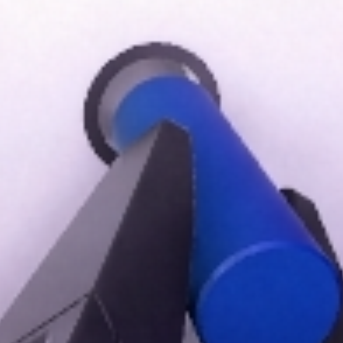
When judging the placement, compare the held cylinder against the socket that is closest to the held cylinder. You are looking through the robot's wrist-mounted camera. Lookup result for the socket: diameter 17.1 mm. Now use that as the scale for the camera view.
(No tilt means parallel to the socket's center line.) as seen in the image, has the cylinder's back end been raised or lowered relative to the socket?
it's been lowered.
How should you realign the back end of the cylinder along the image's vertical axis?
Tilt it up
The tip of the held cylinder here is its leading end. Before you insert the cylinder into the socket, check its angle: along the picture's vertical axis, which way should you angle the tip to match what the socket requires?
Down
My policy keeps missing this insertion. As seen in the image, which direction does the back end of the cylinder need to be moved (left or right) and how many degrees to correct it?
Right, 2 degrees
